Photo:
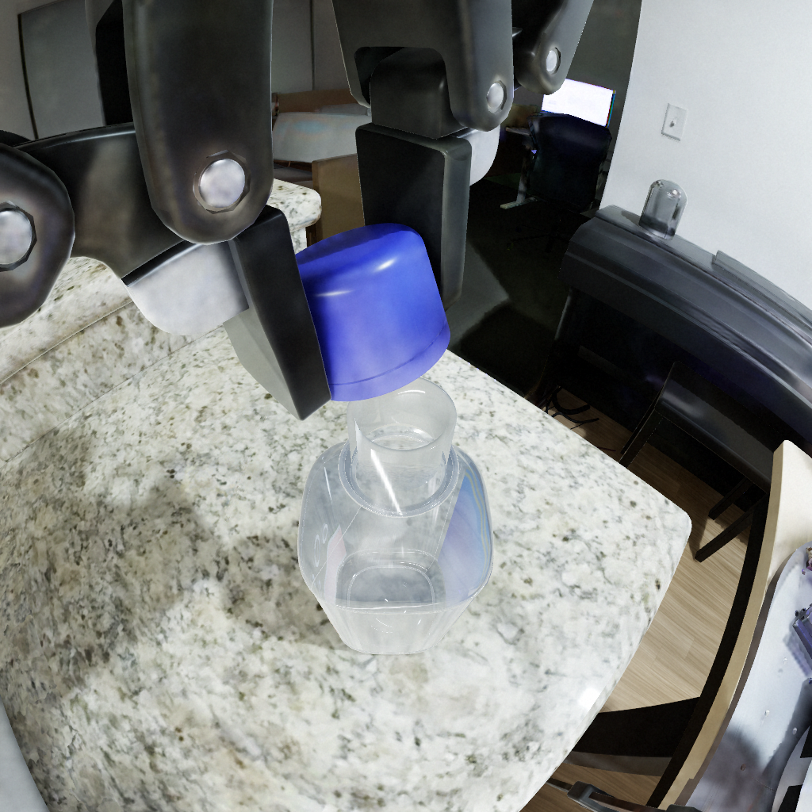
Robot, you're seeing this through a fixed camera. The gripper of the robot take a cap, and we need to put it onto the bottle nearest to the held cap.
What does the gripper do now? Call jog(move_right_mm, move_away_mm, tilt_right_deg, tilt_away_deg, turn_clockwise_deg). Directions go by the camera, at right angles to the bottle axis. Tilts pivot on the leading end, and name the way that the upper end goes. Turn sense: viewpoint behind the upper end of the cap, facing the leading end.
jog(5.9, -1.1, 19, -7, 0)
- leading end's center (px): (375, 350)
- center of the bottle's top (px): (401, 411)
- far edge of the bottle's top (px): (401, 373)
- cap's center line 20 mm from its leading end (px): (339, 260)
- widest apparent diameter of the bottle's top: 110 px
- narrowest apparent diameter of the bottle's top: 82 px
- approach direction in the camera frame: [-0.05, 0.68, 0.73]
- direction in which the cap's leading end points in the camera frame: [0.28, 0.73, 0.63]
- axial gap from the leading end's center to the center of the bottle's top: 16.7 mm
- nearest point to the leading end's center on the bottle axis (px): (405, 355)
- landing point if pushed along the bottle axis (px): (376, 407)
